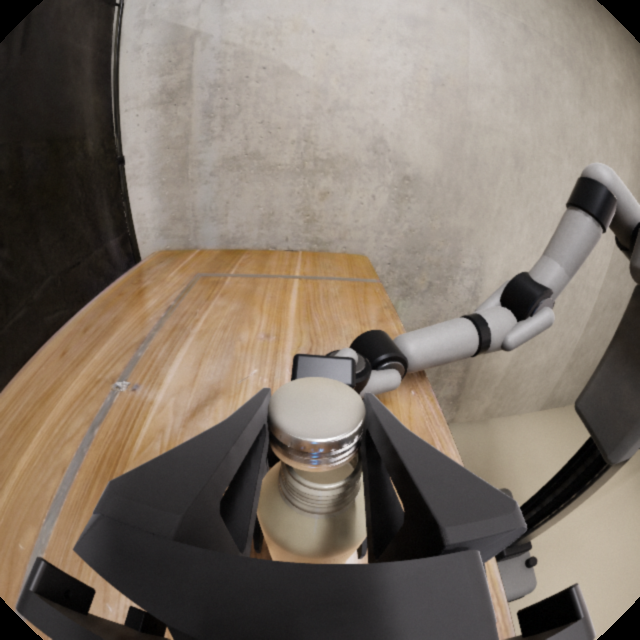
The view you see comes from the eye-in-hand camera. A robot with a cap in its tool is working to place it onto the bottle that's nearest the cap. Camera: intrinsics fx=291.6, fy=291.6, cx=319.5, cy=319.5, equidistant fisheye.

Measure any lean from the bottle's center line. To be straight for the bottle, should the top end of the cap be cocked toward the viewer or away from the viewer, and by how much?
Toward the viewer, 5°

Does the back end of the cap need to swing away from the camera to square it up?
No

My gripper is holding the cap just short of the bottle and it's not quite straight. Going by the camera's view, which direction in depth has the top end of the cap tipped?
Away from the camera

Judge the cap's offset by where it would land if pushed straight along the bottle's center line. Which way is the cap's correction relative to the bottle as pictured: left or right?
Right

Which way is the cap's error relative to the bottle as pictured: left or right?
Left

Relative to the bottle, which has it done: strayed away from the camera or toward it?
away
